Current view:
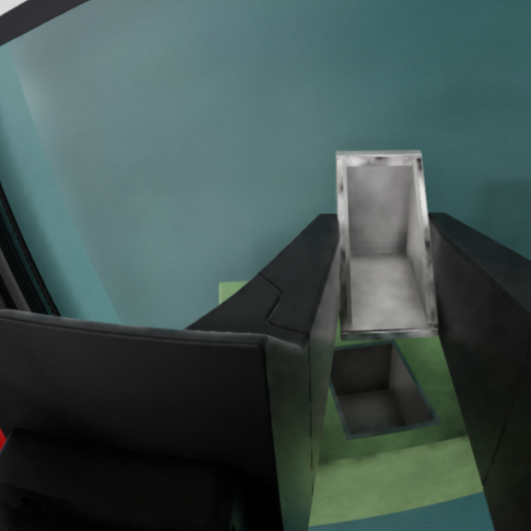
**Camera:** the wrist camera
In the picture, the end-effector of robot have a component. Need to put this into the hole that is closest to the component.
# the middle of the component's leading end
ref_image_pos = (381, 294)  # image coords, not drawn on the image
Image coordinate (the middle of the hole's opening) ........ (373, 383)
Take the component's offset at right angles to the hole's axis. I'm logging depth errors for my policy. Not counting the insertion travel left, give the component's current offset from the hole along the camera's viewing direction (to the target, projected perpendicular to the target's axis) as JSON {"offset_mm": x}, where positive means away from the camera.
{"offset_mm": -2}
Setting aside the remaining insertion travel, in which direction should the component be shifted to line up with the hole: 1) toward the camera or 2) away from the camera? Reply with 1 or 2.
2
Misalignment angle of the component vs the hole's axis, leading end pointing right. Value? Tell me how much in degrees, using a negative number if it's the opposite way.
0.0
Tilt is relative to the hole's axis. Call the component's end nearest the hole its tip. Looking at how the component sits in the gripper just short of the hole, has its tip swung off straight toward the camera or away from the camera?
Its tip has swung 5.9° away from the camera.
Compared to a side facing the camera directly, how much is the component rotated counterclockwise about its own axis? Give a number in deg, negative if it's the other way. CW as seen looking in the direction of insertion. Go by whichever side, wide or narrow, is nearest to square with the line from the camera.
8.2
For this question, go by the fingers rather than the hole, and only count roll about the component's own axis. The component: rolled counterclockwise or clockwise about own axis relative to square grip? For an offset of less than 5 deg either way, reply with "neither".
neither
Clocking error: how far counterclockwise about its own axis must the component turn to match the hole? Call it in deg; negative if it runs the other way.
9.7
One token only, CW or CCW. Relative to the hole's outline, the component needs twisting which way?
CCW
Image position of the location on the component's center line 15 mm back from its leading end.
(384, 233)
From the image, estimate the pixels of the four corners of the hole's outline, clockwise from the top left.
(322, 351), (392, 343), (434, 419), (349, 434)
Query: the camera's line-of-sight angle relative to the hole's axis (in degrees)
50.6
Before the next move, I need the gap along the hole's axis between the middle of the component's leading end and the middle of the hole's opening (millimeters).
27
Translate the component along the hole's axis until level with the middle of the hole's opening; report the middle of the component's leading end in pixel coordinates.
(375, 389)
